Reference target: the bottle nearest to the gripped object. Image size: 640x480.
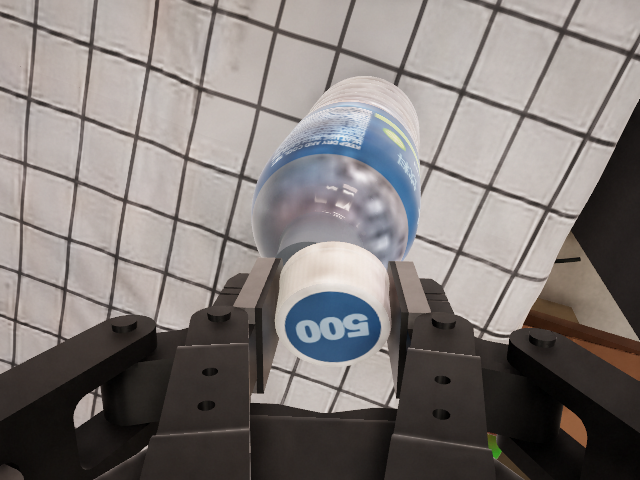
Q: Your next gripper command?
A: Tilt the gripped object's back end 9° to the left and 8° toward the viewer, pivoting on its leading end. Move the gripped object 6.9 mm to the left and 3.8 mm away from the viewer. Then push it straight on.
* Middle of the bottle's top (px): (311, 280)
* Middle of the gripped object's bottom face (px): (334, 286)
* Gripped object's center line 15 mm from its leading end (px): (332, 323)
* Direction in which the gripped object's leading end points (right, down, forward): [0.04, -0.56, 0.82]
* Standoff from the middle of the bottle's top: 6.1 mm
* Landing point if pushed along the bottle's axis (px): (337, 276)
